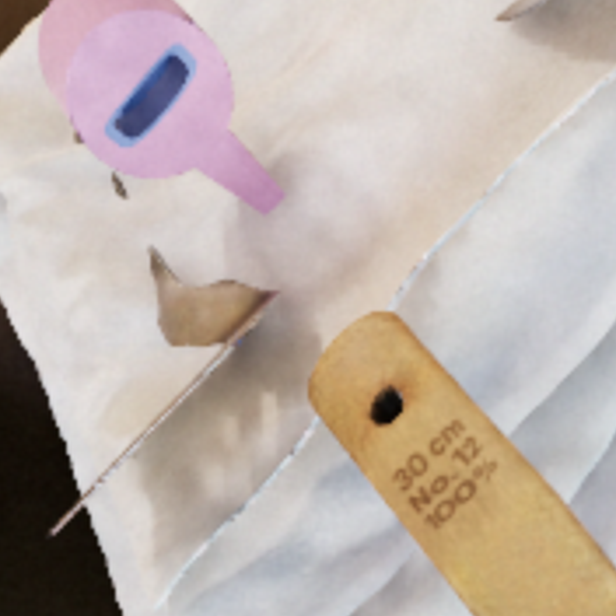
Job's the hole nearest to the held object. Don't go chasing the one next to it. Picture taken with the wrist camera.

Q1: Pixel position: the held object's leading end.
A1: [344, 347]
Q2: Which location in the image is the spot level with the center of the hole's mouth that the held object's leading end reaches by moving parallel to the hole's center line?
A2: [154, 99]
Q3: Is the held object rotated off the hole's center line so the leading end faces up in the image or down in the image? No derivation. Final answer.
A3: up
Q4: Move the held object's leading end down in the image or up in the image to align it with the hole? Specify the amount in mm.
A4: up, 0.4 mm
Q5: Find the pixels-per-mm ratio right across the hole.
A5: 4.2
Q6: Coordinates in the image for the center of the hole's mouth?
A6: [153, 98]
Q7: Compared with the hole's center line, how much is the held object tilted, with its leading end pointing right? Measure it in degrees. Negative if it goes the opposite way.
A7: -4
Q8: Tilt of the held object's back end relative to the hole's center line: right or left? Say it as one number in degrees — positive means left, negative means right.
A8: -4
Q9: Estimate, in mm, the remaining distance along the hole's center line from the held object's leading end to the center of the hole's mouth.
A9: 124.6 mm
